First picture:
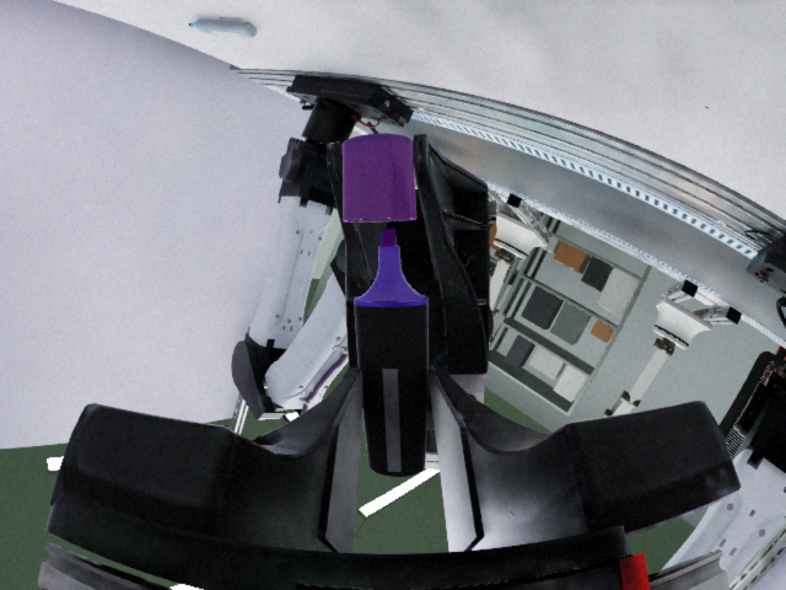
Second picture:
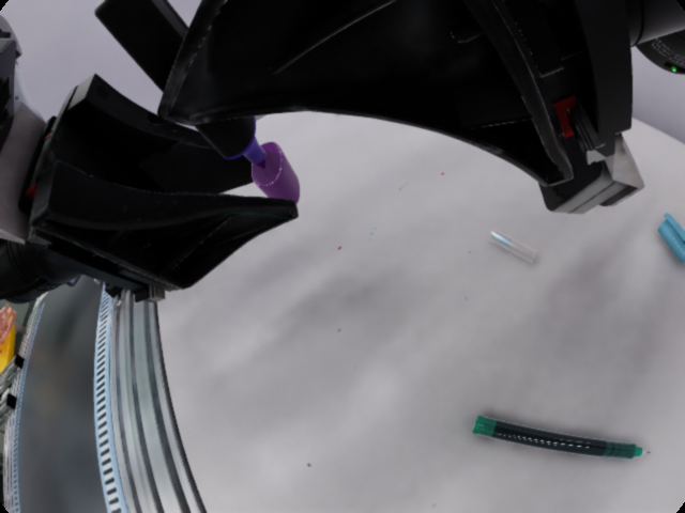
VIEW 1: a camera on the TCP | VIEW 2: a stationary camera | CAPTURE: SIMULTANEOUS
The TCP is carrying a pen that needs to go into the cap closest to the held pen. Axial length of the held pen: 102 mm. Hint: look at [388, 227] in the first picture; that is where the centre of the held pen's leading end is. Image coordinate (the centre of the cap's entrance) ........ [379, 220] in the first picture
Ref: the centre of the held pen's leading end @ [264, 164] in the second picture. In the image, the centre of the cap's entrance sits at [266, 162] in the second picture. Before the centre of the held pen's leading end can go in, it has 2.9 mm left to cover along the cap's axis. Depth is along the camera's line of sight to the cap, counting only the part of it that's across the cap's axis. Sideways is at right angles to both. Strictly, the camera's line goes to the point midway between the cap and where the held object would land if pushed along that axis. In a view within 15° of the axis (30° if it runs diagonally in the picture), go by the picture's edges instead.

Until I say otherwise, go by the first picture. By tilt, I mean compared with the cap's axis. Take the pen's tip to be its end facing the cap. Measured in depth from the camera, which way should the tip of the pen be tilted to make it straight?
Away from the camera

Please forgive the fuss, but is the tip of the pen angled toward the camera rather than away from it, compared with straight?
Yes

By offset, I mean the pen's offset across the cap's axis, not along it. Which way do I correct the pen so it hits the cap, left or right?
left

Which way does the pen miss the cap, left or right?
right

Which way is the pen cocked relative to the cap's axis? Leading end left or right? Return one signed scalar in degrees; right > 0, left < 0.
0

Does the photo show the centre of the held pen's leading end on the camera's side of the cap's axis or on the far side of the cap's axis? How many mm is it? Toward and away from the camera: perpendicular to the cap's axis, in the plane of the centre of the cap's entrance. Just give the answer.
camera's side, 0.5 mm
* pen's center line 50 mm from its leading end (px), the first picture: [393, 359]
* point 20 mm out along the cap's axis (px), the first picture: [381, 274]
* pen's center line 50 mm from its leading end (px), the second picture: [205, 94]
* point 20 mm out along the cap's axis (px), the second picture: [248, 138]
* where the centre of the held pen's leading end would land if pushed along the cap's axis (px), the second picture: [266, 168]
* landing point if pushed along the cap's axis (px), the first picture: [388, 219]
